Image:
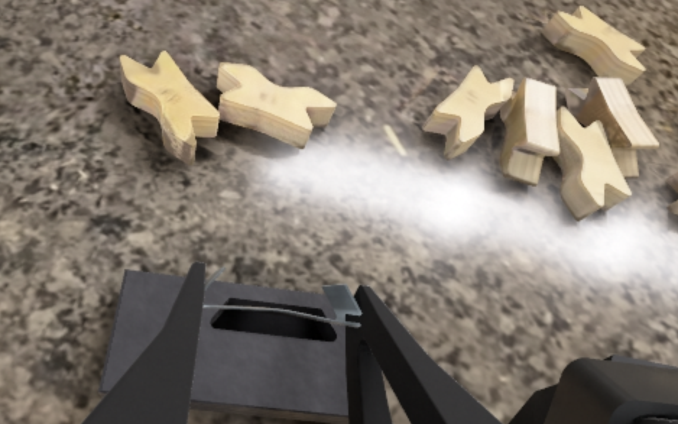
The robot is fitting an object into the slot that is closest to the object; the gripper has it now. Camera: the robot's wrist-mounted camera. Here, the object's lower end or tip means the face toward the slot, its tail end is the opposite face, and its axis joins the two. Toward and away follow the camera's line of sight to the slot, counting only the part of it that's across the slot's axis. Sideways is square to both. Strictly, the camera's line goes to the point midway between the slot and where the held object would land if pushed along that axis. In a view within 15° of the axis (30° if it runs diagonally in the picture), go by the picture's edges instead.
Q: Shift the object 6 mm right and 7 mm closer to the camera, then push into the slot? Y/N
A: No. That move goes the wrong way. Tilt the object's tail end 10.0 deg left and 15.1 deg farther from the camera, pivoting on its lower end. Shift the object 6 mm right and 7 mm farther from the camera. Then push it straight in.

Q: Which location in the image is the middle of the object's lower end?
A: [268, 296]

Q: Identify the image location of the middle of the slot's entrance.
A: [274, 319]

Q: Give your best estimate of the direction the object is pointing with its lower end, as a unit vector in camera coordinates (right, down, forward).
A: [-0.18, 0.22, 0.96]

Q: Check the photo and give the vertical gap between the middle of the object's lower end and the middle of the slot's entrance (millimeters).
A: 33

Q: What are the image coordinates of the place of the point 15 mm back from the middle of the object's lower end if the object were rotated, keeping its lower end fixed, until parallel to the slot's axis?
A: [277, 280]

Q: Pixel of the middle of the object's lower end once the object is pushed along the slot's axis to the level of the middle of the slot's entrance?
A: [252, 325]

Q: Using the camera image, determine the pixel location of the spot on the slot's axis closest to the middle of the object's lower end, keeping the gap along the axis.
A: [294, 289]

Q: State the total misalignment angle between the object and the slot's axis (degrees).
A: 18.0
